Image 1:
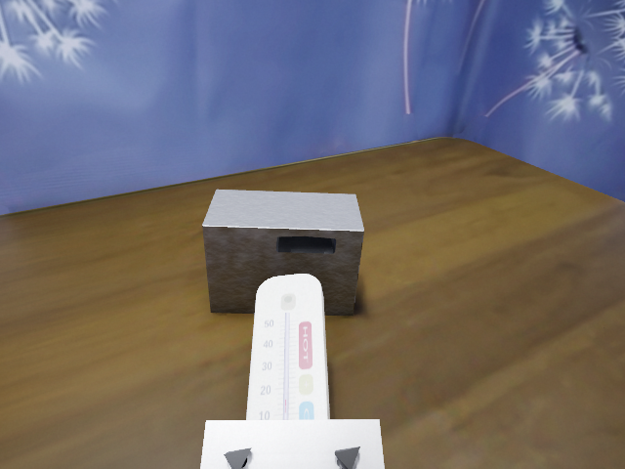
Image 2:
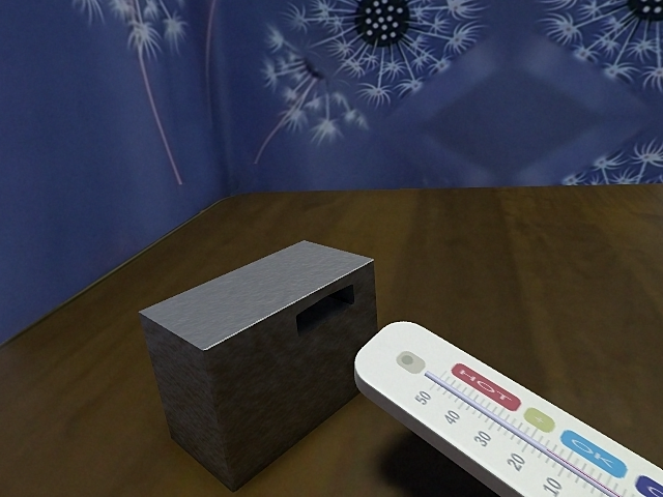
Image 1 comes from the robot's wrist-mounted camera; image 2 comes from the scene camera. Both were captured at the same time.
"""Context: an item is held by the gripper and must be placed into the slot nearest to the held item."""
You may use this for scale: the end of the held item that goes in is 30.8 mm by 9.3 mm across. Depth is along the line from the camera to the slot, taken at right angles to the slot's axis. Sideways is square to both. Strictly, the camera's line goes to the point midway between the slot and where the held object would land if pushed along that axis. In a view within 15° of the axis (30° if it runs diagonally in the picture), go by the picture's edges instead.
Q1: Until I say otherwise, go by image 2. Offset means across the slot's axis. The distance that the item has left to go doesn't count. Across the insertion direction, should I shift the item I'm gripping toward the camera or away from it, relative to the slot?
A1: I should shift it away from the camera.

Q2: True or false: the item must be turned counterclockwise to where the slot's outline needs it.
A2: False

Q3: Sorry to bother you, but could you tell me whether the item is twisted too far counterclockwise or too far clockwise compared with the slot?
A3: Counterclockwise

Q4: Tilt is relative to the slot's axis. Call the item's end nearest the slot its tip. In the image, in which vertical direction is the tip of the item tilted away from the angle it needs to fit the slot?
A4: Up

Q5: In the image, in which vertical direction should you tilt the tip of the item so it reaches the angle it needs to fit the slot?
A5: Down

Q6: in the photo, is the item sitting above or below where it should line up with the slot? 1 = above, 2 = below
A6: 2

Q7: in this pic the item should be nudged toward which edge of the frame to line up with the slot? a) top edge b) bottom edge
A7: a

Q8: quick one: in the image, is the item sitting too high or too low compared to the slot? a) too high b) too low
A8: b

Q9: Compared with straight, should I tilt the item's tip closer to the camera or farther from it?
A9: Farther from the camera.

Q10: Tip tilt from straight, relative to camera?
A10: 10° toward the camera.

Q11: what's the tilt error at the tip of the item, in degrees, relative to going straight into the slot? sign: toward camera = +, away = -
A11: +10°
